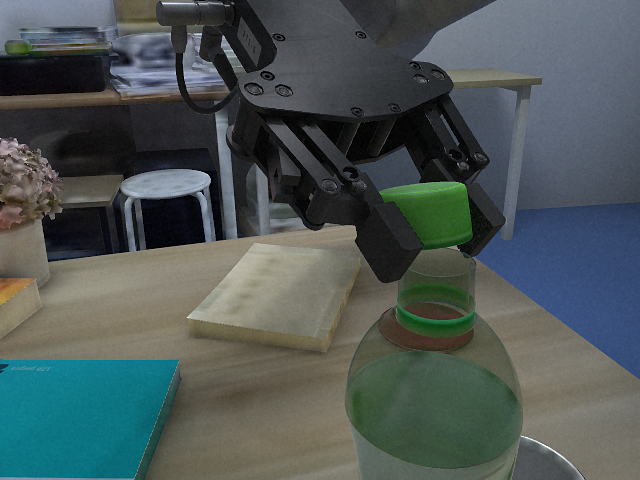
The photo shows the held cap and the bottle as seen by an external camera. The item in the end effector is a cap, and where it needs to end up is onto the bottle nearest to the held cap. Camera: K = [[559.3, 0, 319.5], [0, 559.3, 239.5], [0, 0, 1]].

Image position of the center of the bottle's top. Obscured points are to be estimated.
(437, 261)

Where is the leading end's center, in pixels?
(425, 240)

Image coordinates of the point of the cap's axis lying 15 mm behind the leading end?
(421, 195)

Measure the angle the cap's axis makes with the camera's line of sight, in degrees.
79 degrees

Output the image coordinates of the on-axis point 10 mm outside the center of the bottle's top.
(439, 233)

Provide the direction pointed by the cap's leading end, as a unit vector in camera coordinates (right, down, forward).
[0.12, 0.98, 0.18]

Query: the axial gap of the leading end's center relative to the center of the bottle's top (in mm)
6 mm

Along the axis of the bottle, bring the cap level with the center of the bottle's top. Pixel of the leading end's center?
(424, 256)

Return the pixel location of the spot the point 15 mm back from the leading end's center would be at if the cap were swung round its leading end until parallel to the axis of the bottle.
(428, 197)

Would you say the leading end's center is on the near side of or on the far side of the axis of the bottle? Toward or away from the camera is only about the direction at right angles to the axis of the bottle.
far side

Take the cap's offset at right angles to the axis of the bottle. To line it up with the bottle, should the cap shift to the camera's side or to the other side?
the camera's side

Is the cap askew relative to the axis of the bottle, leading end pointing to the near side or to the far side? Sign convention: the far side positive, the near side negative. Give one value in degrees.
-11

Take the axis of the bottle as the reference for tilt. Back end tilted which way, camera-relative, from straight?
Away from the camera.

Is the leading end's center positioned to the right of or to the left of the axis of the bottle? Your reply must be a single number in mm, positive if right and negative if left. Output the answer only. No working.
-4

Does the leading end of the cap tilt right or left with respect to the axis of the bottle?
right

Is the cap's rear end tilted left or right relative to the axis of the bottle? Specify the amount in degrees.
left, 9 degrees
